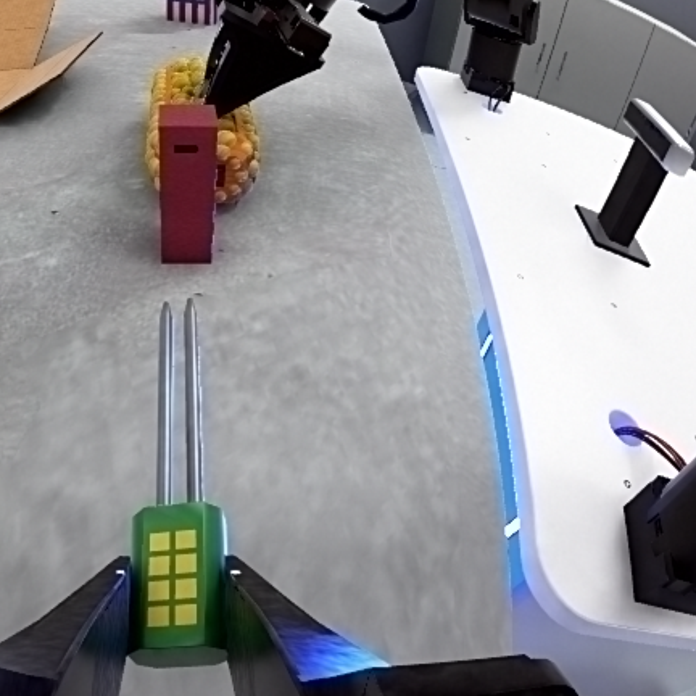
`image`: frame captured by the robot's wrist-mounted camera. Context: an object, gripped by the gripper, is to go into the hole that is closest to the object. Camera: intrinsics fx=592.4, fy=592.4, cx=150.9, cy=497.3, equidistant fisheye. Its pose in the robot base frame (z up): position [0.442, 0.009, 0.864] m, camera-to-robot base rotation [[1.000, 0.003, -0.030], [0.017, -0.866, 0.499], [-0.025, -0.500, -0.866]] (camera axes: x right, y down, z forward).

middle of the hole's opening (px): (185, 149)
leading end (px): (178, 301)
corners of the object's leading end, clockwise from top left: (162, 301), (192, 296), (193, 301), (163, 306)
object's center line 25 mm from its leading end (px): (178, 353)
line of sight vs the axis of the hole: 26°
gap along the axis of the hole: 118.0 mm
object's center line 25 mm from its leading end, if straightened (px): (178, 354)

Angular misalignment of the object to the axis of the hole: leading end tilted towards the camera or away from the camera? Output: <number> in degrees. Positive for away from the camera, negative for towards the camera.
1

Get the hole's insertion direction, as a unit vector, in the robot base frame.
[0.00, 1.00, 0.00]

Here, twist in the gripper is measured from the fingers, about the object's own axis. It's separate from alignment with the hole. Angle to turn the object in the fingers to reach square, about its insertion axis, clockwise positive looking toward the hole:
+12°

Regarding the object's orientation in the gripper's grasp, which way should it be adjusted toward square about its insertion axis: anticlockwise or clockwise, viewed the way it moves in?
Clockwise

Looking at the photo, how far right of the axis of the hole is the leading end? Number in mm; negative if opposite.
-5.1

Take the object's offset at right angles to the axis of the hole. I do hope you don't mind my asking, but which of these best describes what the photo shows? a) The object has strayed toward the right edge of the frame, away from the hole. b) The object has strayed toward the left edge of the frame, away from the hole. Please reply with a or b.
b

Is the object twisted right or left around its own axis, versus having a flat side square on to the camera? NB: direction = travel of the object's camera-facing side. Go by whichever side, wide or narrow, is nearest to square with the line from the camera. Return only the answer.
left

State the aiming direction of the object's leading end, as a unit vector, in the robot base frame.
[0.00, 1.00, -0.03]

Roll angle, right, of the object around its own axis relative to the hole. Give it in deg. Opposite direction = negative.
-12

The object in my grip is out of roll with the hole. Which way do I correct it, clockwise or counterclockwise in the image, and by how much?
Clockwise, by 12°.

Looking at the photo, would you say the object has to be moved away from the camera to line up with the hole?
Yes

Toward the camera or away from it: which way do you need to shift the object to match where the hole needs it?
Away

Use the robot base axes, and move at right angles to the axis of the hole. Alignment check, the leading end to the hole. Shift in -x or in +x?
+x
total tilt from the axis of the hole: 1°
